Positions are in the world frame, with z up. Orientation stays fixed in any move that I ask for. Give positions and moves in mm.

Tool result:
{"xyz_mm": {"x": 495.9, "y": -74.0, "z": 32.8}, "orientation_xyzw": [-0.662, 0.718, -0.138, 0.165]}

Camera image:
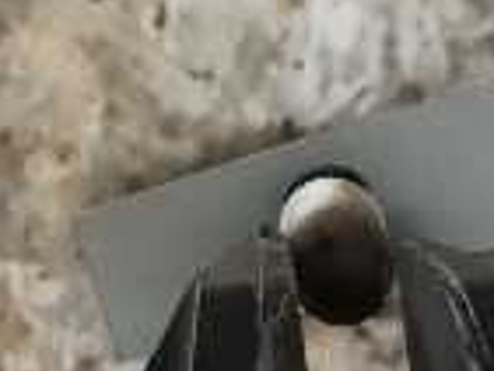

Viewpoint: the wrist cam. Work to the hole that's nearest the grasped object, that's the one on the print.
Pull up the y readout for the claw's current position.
-74.0
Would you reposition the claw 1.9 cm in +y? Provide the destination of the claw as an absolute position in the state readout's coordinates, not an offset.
{"x": 495.9, "y": -55.0, "z": 32.8}
